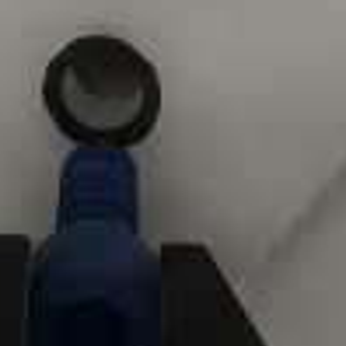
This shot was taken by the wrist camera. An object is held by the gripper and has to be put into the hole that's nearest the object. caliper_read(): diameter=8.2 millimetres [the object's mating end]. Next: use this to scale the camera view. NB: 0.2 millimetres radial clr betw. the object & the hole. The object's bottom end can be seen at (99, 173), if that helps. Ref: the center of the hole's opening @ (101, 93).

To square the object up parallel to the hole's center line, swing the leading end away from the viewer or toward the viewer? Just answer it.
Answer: Away

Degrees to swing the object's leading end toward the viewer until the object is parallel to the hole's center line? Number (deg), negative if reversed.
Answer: -4

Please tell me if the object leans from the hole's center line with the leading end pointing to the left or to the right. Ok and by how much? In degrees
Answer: Left, 5°

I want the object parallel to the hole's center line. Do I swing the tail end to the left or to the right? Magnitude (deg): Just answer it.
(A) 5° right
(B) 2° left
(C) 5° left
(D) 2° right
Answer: C

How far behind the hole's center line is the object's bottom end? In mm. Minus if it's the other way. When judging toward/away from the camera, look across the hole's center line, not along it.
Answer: +7.6

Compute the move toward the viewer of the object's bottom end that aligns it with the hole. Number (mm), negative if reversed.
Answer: +7.6

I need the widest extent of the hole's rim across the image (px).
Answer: 83 px

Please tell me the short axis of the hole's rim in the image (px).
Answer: 77 px

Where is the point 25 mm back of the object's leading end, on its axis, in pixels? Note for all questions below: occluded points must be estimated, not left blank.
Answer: (92, 310)

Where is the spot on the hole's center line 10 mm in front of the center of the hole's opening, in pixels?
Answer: (92, 128)

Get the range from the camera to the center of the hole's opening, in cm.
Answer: 15.2 cm

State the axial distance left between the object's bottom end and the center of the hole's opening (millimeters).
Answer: 2.6 mm

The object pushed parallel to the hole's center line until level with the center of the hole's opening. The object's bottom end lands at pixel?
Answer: (101, 163)

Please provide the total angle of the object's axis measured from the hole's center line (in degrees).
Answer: 7°
